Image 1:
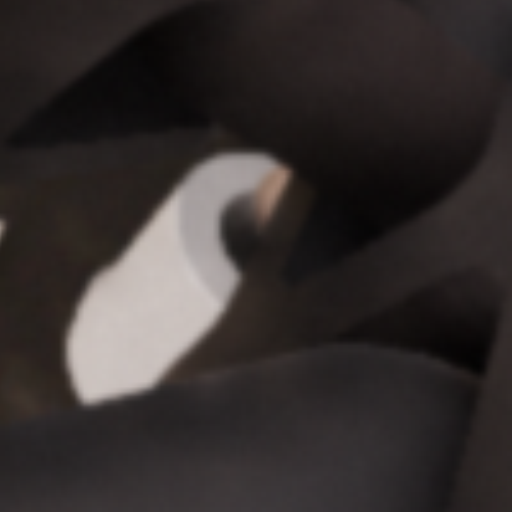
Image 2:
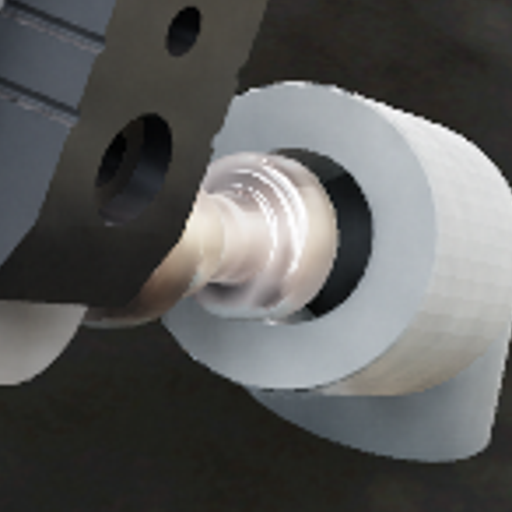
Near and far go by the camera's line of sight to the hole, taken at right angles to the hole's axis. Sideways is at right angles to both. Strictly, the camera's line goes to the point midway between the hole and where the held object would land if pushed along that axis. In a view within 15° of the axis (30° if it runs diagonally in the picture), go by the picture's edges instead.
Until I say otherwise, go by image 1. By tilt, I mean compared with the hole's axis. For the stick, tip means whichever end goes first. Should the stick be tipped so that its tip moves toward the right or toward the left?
Its tip should move toward the right.
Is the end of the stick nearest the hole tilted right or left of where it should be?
left
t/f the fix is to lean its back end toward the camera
true
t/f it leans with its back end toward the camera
false
